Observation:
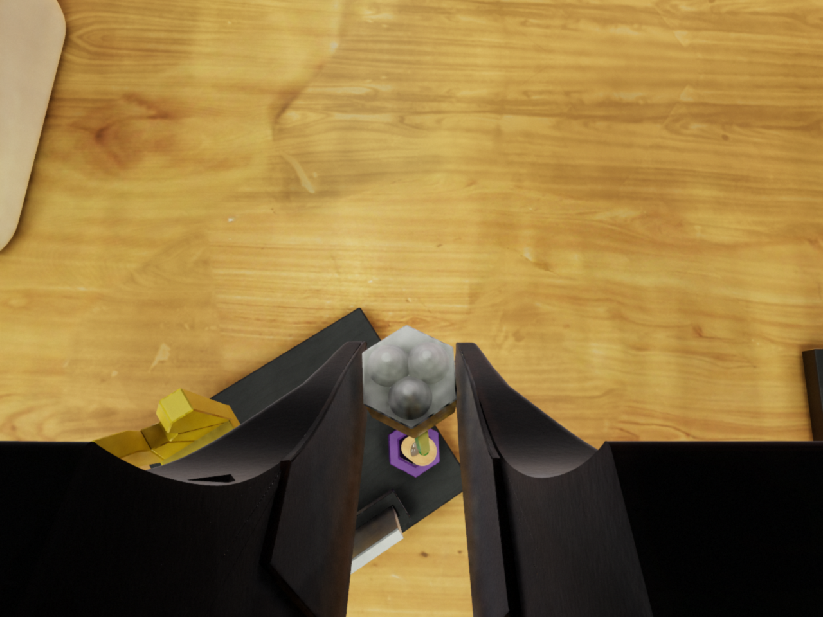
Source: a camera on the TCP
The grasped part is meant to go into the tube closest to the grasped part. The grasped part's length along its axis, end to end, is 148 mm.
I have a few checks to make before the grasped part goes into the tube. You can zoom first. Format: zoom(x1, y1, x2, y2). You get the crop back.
zoom(360, 400, 460, 500)
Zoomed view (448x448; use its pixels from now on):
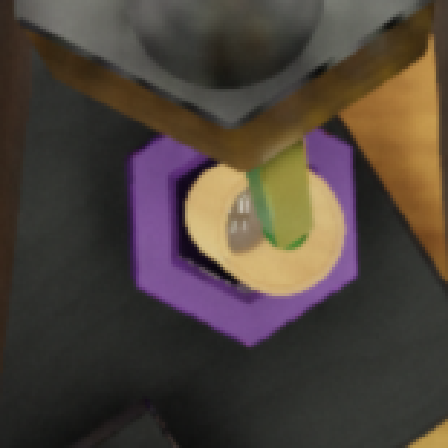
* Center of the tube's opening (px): (280, 229)
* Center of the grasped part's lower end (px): (287, 227)
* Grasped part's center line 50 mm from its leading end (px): (273, 156)
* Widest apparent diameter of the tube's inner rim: 111 px
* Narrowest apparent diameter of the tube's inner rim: 107 px
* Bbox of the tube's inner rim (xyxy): [226, 174, 334, 284]
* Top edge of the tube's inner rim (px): (280, 173)
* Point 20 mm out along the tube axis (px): (298, 235)
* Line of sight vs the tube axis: 5 degrees
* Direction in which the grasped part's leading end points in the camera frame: [0.04, 0.33, 0.94]

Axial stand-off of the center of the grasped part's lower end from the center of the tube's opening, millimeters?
Unclear when looking along the axis: roughly 0 to 25 mm. A look from the side would settle it.
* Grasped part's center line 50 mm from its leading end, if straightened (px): (341, 245)
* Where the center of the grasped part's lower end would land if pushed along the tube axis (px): (277, 224)
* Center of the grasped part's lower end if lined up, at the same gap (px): (290, 232)

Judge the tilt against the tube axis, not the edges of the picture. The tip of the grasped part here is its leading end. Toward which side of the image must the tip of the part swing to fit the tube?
Left

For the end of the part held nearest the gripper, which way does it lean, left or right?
left

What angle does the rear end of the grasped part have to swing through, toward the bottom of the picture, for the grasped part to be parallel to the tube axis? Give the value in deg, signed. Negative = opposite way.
8

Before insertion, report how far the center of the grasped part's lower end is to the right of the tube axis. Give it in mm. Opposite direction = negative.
-0.3
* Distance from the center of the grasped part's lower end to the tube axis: 0.5 mm
